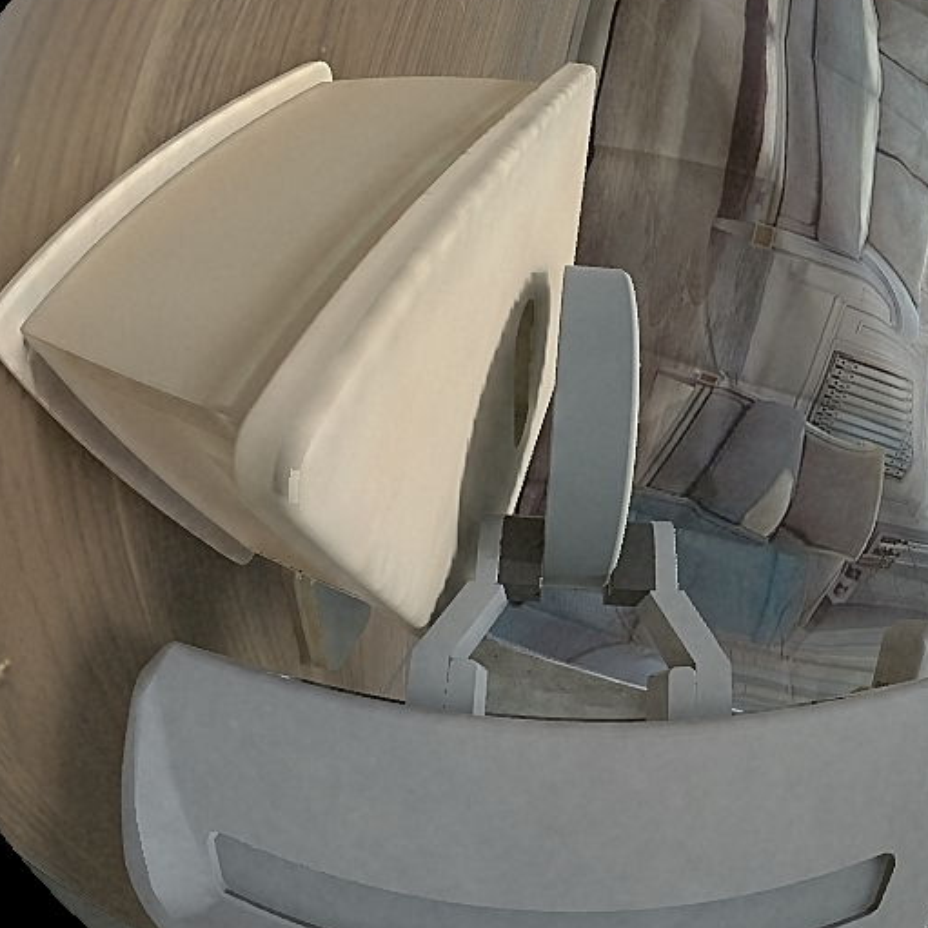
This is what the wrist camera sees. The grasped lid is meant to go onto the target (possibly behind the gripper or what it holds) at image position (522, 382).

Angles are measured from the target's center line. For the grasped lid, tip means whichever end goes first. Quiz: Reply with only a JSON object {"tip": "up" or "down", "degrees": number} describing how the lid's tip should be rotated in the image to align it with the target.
{"tip": "up", "degrees": 10.0}
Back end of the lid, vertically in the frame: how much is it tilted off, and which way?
10.0°, up
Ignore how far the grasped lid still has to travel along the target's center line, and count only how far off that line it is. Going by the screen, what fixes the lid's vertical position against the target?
Bring it higher
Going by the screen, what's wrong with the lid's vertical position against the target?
It's low
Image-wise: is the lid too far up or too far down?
Too far down
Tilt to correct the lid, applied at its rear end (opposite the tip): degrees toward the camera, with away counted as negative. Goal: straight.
4.0°
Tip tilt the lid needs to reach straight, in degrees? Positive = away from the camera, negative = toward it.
+4.0°
